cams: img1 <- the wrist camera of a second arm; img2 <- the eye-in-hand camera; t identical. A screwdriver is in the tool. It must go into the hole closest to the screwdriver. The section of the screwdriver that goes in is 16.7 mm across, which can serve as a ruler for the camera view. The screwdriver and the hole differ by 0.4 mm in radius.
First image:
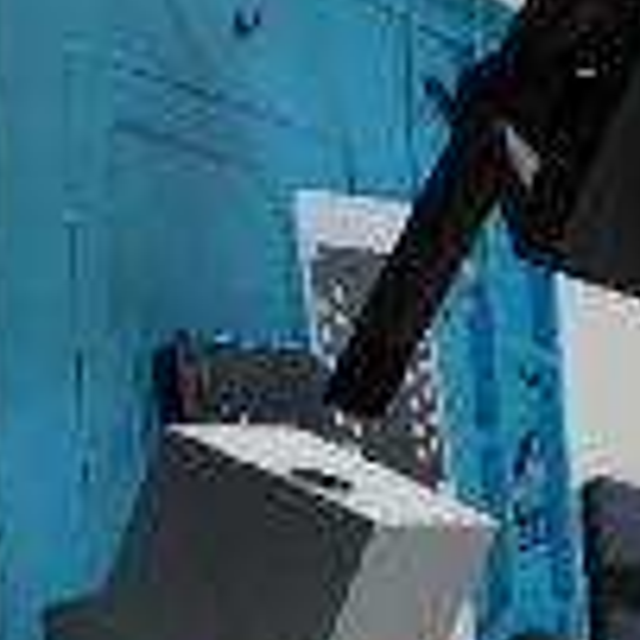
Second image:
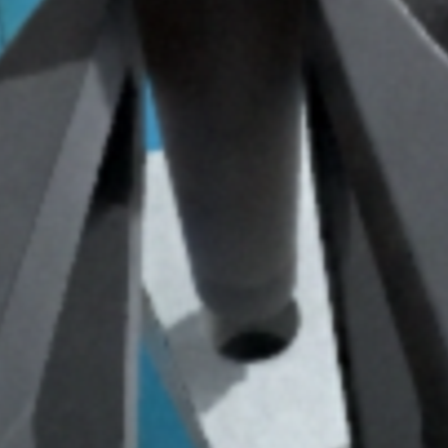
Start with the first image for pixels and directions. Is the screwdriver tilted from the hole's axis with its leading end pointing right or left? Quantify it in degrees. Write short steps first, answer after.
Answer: Leading end at (352, 408)
50 mm back along its center line: (443, 225)
If it were straight, that would be at (433, 221)
The difference has a component of 11.2 px right
At about 4.27 px/mm, that's 11.2 / 4.27 = 2.6 mm
Its tail end leans asin(2.6 / 50) = 3° that way, so its leading end points left
Answer: left, 3°

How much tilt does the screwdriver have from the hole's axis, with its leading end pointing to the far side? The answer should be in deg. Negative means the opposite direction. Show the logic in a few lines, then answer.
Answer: If it were straight, the screwdriver would be seen about 80° from end-on
It's seen about 77° from end-on
Its tail end leans 80 - 77 = 3° to the near side, so its leading end points to the far side
Answer: +3

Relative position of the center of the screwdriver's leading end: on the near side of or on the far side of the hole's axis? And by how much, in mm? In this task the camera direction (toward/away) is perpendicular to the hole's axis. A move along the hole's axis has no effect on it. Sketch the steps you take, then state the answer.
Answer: The first image: leading end at (352, 408), hole at (322, 478)
The second image: leading end at (245, 278), hole at (250, 318)
Let g be the gap along the axis, d the offset away from the first image's camera, and s the offset to the right in the first image
s ≈ 0.3 mm
In the first image it looks 18.6 mm out along the axis: 0.98 g + 0.2 d = 18.6
In the second image it looks 0.0 mm across the axis (right is positive): 0.65 d + 0.76 s = 0.0
Solving: g = 19.1 mm, d = -0.4 mm
Answer: near side, 0.4 mm
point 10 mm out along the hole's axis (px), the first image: (337, 441)
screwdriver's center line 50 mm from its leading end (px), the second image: (232, 144)
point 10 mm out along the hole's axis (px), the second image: (247, 297)
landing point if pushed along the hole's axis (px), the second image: (250, 320)
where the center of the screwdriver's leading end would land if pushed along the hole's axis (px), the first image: (323, 479)

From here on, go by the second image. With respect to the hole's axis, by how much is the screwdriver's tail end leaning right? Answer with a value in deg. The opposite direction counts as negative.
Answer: 0

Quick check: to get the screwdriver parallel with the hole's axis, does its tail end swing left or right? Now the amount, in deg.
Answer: 0°
